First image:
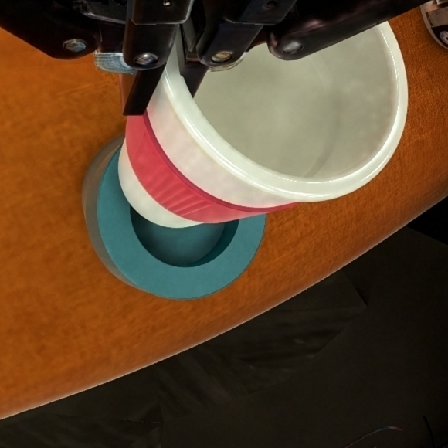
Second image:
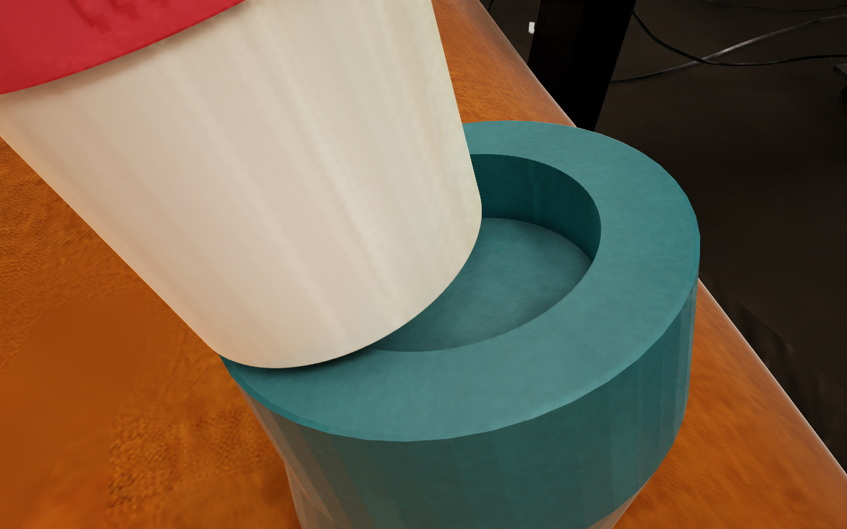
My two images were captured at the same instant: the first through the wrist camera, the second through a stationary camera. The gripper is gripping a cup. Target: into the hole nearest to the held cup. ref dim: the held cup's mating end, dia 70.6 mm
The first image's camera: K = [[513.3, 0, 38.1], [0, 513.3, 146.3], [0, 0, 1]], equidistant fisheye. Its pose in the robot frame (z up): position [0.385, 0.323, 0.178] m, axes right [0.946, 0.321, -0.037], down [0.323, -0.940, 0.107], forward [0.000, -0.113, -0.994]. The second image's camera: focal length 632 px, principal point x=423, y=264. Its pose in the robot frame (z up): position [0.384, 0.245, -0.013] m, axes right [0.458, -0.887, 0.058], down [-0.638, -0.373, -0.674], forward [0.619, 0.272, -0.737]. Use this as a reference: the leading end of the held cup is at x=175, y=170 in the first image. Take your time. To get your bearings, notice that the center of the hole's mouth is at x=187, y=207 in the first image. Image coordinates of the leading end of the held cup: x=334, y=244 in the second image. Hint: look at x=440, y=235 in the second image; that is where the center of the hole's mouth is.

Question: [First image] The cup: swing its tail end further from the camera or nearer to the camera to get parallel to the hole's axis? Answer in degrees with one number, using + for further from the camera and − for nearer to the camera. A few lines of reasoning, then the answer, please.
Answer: Leading end at x=175, y=170
50 mm back along its center line: x=199, y=147
If it were straight, that would be at x=207, y=156
The difference has a component of 4.8 px nearer to the camera
At about 1.82 px/mm, that's 4.8 / 1.82 = 2.6 mm
Its tail end leans asin(2.6 / 50) = 3° that way, so its leading end points further from the camera
Answer: 3
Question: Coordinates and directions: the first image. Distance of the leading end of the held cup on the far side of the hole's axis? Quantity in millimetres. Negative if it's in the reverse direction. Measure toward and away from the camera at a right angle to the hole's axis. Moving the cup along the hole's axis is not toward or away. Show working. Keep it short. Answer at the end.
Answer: The first image: leading end at x=175, y=170, hole at x=187, y=207
The second image: leading end at x=334, y=244, hole at x=440, y=235
Let g be the gap along the axis, d the offset away from the first image's camera, and s the offset downward in the first image
s ≈ -23.6 mm
In the first image it looks -3.1 mm out along the axis: 0.35 g + 0.93 d + 0.1 s = -3.1
In the second image it looks 3.7 mm out along the axis: 0.81 g + 0.59 d - 0.01 s = 3.7
Solving: g = 6.7 mm, d = -3.3 mm
Answer: -3.3
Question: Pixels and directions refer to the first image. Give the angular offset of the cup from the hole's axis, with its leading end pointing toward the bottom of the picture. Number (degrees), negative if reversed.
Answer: 6
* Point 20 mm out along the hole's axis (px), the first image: x=199, y=205
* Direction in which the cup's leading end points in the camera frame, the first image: [0.01, 0.27, 0.96]
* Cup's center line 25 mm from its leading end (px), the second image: x=283, y=154
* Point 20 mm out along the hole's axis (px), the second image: x=423, y=161
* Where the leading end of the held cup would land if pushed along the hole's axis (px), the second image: x=342, y=267
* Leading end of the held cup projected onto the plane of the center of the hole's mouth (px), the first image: x=171, y=171
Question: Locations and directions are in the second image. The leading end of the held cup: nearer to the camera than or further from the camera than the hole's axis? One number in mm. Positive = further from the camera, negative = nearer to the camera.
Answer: -0.4
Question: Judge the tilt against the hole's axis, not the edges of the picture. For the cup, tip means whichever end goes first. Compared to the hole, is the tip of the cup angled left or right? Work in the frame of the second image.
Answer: Right.
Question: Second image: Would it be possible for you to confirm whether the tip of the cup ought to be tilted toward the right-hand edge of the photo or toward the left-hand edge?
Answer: It ought to be tilted toward the left-hand edge.
